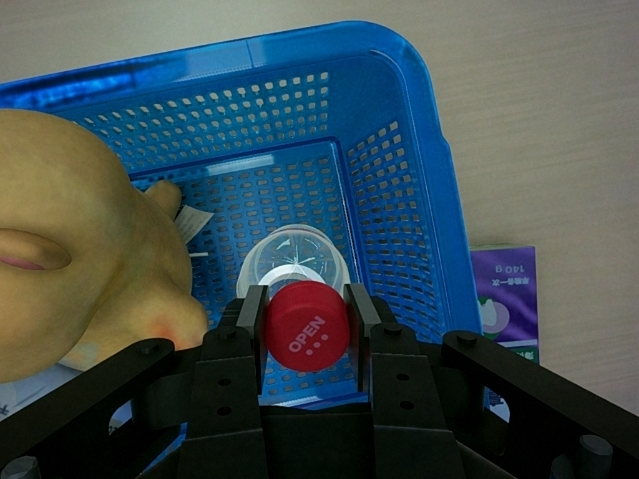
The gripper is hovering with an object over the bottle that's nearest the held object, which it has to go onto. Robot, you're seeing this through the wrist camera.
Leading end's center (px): (306, 315)
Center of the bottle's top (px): (292, 302)
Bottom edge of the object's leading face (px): (306, 348)
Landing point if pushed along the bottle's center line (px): (306, 302)

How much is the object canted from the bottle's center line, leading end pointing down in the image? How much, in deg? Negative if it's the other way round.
-20

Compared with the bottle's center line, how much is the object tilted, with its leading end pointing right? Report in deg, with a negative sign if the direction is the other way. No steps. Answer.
-1

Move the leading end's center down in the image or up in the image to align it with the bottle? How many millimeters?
Down, 0.2 mm
